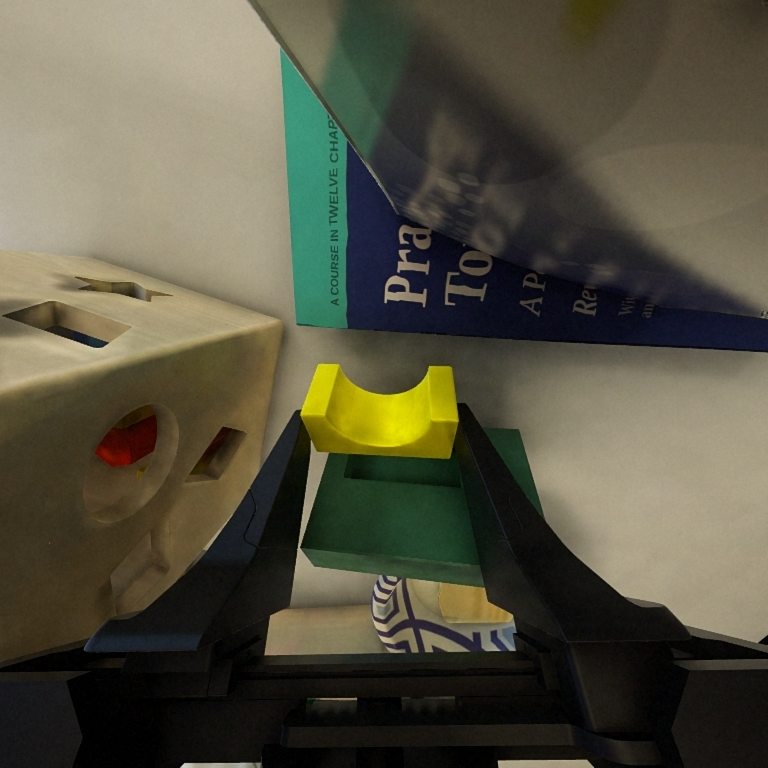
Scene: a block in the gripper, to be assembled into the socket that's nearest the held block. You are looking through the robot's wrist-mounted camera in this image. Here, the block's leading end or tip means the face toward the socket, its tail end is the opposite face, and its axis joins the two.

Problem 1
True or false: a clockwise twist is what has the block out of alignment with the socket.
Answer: False
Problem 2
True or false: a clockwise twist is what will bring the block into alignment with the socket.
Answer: True
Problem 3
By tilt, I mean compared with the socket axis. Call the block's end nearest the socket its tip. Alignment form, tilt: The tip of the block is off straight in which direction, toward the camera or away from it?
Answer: The tip is off straight by 4° away from the camera.
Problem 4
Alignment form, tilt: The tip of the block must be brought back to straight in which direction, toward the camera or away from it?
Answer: The tip must be brought back 4° toward the camera.
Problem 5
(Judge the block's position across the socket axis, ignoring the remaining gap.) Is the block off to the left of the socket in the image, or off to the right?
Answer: It's off to the left.
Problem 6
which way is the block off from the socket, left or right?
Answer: left
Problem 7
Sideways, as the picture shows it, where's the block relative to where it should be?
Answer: Too far left
